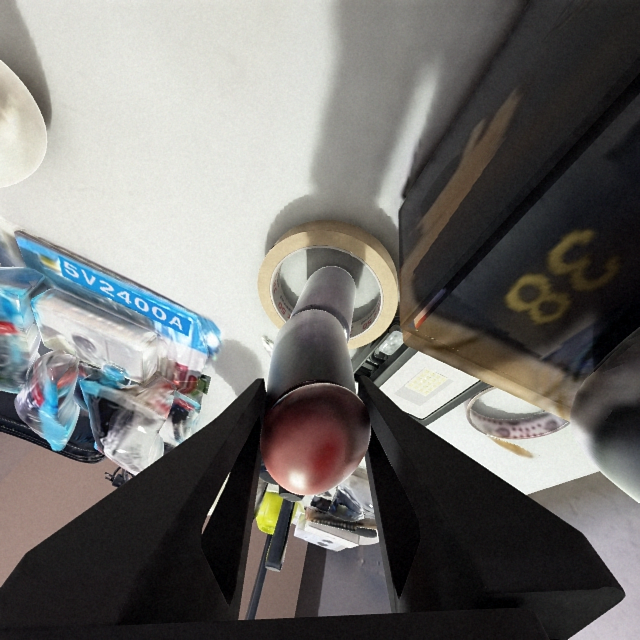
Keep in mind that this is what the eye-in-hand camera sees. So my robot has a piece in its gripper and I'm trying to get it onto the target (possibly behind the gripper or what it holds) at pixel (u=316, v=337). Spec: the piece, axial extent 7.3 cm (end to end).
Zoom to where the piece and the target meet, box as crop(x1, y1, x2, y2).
crop(110, 280, 460, 630)
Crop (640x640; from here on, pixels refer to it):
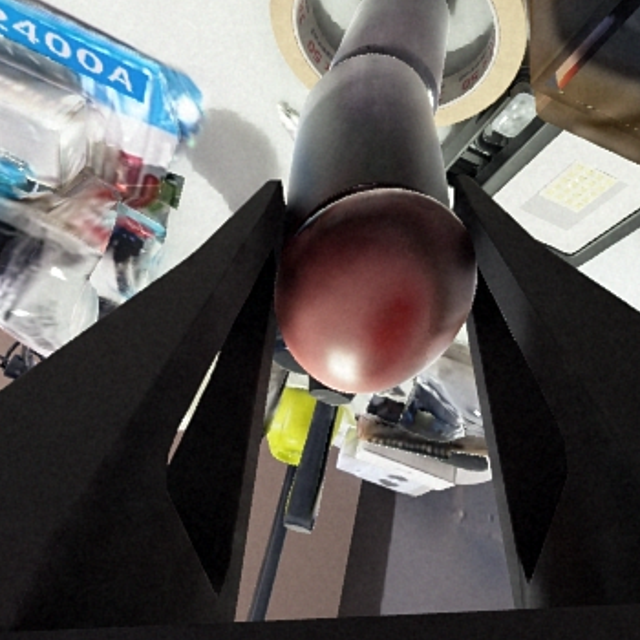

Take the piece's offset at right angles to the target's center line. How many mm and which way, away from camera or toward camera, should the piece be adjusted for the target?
5.1 mm away from the camera.

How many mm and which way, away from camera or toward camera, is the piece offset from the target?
5.1 mm toward the camera.

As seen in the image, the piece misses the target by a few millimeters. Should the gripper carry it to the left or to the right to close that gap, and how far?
To the right, 1.7 mm

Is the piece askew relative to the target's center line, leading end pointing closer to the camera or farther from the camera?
Farther

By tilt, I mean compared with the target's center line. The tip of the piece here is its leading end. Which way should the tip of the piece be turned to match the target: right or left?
Right

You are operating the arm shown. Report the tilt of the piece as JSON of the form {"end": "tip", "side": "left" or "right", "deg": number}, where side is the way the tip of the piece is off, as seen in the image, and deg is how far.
{"end": "tip", "side": "left", "deg": 9}

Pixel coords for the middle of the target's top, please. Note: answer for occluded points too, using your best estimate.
[377, 104]

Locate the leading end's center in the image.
[364, 129]

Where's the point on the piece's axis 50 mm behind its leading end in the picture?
[366, 242]

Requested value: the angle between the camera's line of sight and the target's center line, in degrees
43°

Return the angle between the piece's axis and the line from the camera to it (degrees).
28°

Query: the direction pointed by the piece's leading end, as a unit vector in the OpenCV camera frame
[-0.05, -0.37, 0.93]

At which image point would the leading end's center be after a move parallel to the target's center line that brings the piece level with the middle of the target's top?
[375, 92]
